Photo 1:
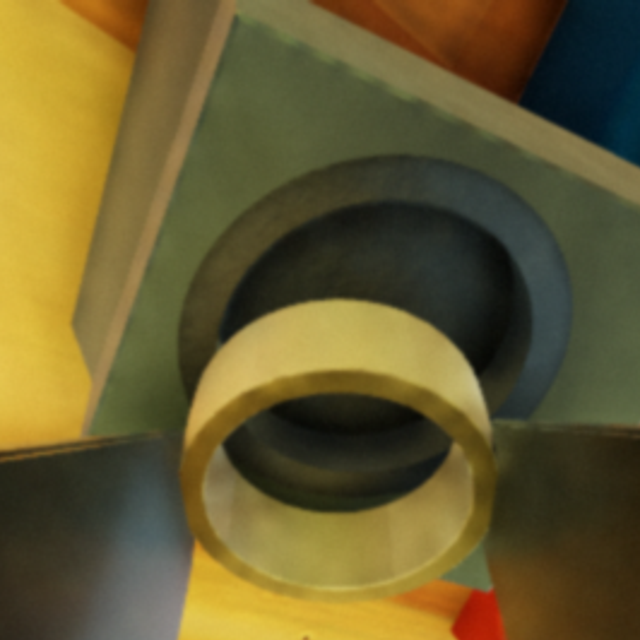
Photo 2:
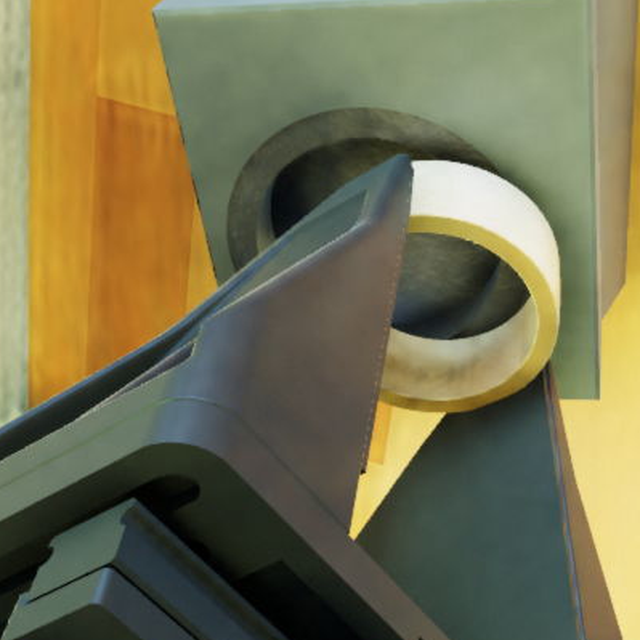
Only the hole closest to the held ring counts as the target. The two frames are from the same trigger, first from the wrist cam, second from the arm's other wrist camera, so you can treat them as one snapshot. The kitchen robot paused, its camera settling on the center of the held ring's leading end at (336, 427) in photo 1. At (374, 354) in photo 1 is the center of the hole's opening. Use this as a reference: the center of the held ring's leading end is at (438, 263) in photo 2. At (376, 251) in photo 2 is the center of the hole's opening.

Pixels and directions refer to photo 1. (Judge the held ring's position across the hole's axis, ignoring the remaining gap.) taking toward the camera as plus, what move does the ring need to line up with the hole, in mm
+8.3 mm
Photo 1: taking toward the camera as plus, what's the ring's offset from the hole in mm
-8.3 mm
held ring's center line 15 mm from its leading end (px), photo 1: (337, 502)
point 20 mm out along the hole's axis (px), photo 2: (351, 317)
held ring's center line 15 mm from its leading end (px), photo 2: (429, 321)
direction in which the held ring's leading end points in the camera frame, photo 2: [0.08, -0.60, 0.79]
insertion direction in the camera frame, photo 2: [0.13, -0.53, 0.84]
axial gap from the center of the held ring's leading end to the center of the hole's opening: 3.0 mm
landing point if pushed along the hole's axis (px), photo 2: (440, 254)
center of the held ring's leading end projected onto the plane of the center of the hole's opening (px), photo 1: (334, 414)
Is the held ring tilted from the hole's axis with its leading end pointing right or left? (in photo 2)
left
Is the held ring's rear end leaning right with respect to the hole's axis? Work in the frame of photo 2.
yes
